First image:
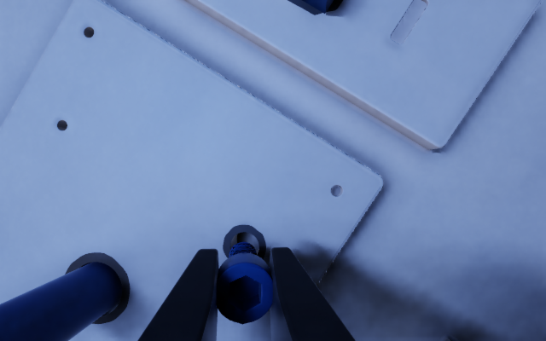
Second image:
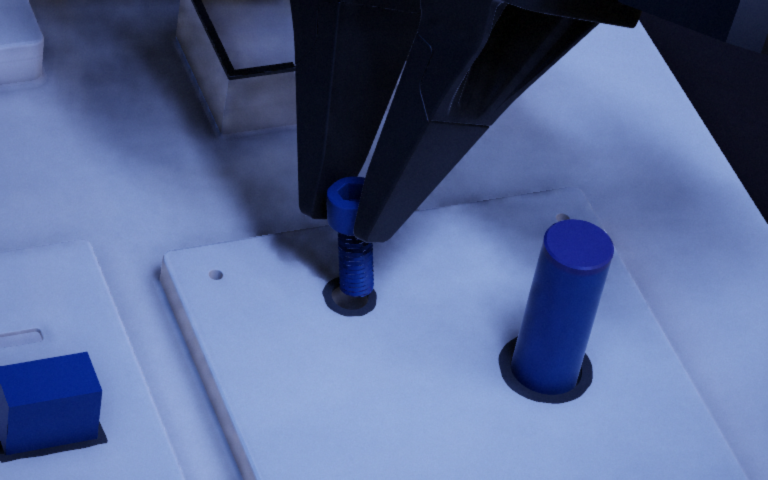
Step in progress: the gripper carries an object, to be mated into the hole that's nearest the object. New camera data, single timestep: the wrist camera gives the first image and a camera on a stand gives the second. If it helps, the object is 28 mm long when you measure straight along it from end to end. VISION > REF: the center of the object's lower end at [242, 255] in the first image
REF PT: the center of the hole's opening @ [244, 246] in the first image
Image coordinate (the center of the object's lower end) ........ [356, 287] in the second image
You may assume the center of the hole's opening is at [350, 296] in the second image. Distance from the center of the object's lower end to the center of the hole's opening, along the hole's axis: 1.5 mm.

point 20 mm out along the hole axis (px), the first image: [229, 268]
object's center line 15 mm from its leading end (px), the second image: [355, 237]
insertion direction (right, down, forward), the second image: [-0.14, 0.70, 0.70]
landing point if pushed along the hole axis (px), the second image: [356, 292]
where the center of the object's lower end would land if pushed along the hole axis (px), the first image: [243, 253]
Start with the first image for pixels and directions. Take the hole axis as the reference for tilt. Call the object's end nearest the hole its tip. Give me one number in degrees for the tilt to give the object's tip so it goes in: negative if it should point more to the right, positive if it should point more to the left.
-11°
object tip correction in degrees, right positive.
11
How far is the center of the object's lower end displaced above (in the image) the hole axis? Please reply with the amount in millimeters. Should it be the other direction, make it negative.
-2
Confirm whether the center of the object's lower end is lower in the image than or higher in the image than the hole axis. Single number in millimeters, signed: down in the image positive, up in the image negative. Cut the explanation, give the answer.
2
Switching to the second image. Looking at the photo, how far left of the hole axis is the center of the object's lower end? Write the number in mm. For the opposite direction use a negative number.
-1
